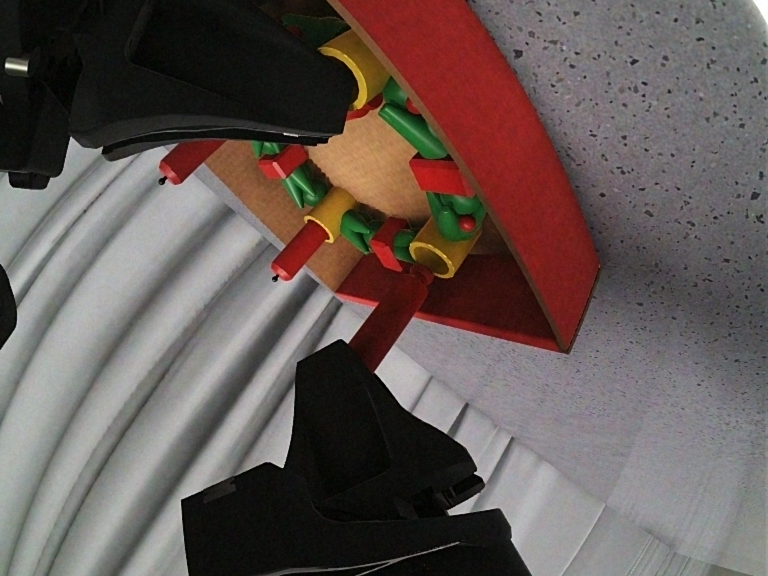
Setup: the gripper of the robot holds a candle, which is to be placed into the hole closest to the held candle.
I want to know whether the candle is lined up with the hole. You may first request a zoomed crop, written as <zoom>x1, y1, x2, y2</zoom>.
<zoom>350, 220, 470, 340</zoom>
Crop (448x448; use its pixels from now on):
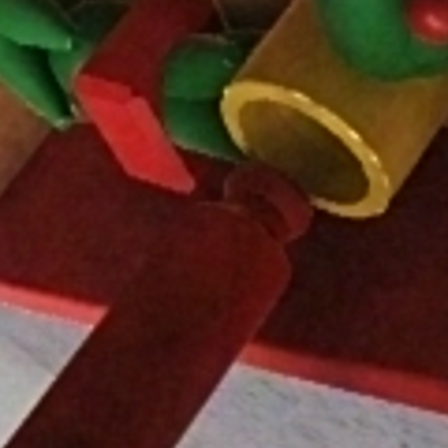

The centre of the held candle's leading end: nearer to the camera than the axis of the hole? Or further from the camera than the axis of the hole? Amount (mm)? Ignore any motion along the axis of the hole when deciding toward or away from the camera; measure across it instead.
further, 11.7 mm

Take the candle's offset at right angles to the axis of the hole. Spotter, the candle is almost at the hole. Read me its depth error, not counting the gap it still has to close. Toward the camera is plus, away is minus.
-11.7 mm

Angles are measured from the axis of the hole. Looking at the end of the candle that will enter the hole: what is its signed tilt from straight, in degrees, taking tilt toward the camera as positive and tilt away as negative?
-8°

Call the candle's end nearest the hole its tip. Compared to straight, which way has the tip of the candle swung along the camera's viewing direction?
Away from the camera
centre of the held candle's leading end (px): (275, 192)
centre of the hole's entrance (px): (302, 152)
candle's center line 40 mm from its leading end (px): (100, 434)
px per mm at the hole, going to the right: 8.3
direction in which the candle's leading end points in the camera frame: [0.55, -0.71, 0.43]
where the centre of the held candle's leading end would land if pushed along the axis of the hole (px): (279, 185)
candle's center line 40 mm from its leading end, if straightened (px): (93, 443)
